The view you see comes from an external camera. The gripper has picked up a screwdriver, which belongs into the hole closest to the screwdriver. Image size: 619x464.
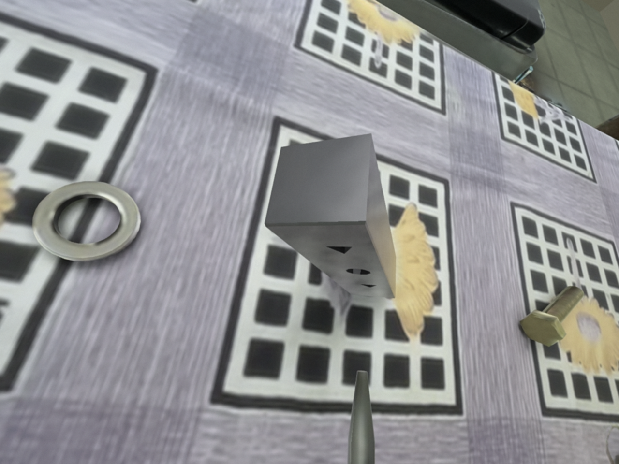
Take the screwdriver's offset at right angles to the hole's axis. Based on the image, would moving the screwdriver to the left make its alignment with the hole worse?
No
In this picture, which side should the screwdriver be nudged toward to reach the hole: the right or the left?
It should be nudged toward the left.
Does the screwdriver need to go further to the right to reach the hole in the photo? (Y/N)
N
